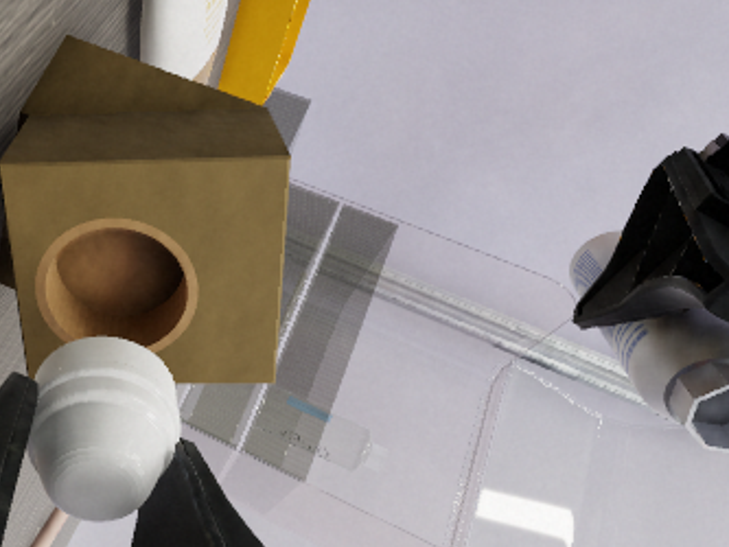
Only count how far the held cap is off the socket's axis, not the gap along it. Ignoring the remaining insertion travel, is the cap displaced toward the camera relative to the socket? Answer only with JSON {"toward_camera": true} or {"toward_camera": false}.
{"toward_camera": false}
